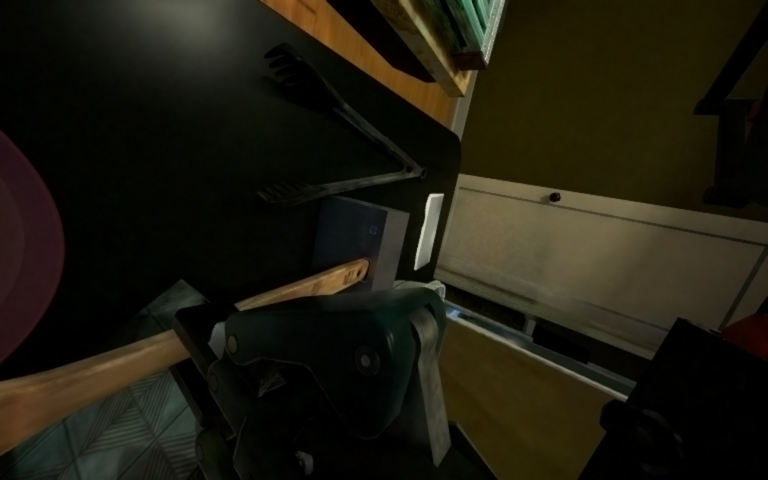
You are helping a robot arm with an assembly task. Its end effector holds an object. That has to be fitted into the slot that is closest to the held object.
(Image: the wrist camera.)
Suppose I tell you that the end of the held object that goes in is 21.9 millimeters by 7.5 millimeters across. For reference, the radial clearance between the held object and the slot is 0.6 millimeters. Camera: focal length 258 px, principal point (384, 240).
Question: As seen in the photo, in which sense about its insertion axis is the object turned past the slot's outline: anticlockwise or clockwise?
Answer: clockwise
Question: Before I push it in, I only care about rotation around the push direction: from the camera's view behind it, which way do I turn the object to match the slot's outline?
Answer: Counterclockwise
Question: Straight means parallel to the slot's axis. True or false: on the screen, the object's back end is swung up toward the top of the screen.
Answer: False
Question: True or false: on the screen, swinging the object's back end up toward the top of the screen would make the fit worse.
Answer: False
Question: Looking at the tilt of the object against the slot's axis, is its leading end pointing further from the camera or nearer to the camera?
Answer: further
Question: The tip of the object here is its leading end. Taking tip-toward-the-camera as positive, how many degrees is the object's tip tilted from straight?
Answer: -11 degrees
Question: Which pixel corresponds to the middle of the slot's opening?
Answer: (365, 270)
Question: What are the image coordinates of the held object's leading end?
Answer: (364, 267)
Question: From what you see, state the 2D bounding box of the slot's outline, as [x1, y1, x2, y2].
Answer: [359, 258, 370, 282]
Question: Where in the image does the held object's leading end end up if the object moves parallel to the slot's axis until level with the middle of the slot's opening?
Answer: (365, 267)
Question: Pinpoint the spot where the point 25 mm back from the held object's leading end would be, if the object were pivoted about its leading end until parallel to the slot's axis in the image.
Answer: (348, 271)
